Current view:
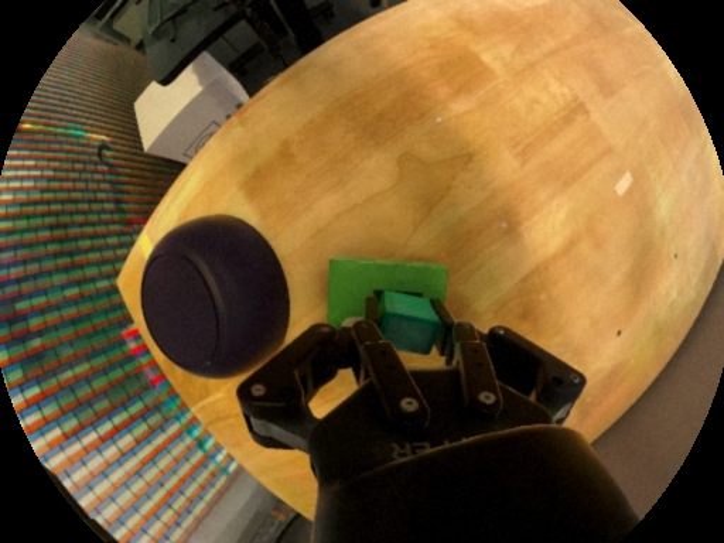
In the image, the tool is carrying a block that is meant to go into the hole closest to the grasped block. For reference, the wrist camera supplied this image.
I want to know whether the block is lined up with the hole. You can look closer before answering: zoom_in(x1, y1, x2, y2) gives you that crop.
zoom_in(320, 220, 470, 370)
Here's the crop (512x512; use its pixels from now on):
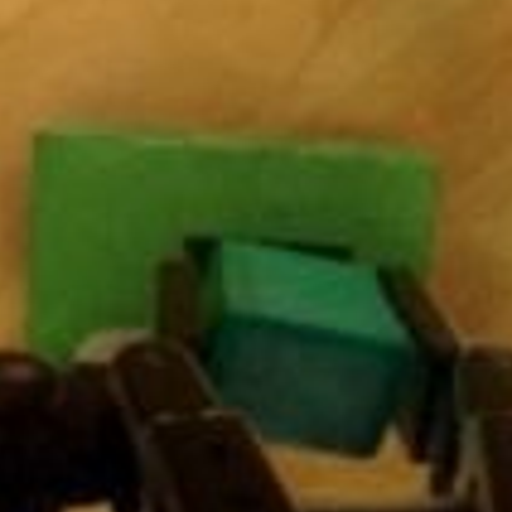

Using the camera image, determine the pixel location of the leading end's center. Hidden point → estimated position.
[280, 307]

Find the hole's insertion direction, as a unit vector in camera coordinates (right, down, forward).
[0.14, -0.13, 0.98]

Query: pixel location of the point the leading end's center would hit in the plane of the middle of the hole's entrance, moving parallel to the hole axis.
[279, 298]

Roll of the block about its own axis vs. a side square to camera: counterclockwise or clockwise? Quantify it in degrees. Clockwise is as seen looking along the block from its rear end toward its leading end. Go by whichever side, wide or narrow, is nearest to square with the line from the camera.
Clockwise, 30.5°

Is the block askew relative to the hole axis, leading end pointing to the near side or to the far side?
Near side

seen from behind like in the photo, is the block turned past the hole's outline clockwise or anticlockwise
clockwise

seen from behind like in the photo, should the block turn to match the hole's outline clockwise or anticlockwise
anticlockwise

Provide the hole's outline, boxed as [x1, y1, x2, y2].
[174, 233, 354, 370]

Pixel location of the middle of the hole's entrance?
[263, 303]

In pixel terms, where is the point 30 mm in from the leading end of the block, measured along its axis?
[301, 383]

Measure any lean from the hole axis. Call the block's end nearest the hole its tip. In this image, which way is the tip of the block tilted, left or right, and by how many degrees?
Left, 6.0 degrees

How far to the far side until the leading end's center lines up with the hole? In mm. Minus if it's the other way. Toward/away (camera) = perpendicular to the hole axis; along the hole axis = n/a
1.0

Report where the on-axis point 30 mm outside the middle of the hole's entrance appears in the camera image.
[262, 350]

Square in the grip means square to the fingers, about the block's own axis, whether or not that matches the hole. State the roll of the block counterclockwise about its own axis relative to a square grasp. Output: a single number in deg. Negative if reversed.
-10.8
